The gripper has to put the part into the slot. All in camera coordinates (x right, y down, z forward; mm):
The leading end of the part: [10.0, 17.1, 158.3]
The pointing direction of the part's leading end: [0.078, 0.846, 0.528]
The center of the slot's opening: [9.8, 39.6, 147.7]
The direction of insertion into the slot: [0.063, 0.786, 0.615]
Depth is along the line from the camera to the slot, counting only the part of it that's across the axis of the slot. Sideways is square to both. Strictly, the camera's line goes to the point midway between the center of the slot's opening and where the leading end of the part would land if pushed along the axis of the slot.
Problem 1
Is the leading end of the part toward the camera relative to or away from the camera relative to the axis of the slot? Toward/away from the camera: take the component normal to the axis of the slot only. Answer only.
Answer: away

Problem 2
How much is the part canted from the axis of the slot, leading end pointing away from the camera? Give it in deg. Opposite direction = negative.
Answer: -6

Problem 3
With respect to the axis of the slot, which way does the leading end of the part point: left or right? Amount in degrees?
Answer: 1° right
